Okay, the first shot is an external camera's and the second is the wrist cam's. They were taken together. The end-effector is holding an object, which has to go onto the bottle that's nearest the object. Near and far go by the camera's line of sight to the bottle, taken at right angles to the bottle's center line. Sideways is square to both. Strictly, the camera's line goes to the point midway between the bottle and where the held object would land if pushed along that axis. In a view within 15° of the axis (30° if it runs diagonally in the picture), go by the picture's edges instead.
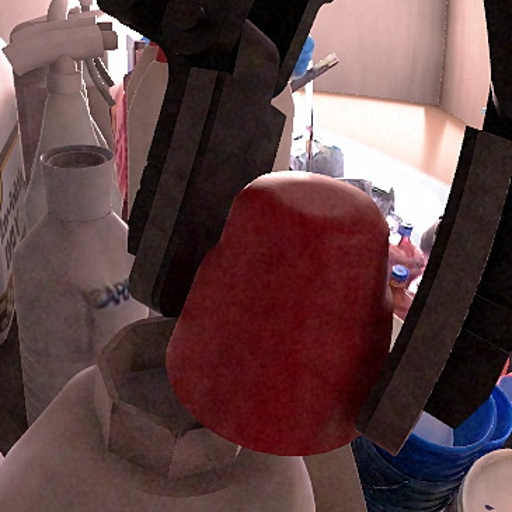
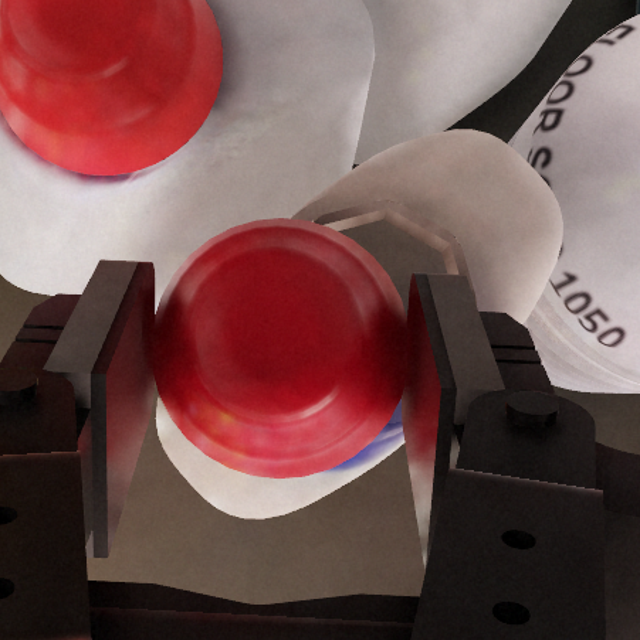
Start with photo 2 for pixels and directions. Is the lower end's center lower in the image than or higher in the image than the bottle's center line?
lower
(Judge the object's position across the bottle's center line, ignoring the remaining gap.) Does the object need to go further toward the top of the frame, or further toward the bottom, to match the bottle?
Further toward the top
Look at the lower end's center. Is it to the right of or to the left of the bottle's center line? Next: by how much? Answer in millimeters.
left, 13.1 mm
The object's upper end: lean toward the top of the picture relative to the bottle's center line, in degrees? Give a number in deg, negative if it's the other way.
0.6
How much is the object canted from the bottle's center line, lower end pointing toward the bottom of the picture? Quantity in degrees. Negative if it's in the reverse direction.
0.6
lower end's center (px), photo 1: (275, 369)
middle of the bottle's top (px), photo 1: (183, 364)
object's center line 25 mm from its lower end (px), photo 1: (311, 219)
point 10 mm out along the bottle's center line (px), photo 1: (190, 314)
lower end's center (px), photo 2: (280, 346)
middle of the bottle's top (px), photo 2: (375, 299)
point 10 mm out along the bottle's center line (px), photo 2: (379, 294)
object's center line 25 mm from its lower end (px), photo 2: (273, 337)
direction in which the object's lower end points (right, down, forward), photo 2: [0.04, 0.14, 0.99]
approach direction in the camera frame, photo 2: [0.03, 0.13, 0.99]
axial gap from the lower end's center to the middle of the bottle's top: 2.9 mm
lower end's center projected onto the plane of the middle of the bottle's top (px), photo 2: (280, 347)
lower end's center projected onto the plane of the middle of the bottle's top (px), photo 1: (271, 382)
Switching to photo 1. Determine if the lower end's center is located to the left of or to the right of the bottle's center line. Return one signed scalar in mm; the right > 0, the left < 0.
14.7
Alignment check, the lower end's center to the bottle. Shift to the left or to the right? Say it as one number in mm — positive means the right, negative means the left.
-14.7
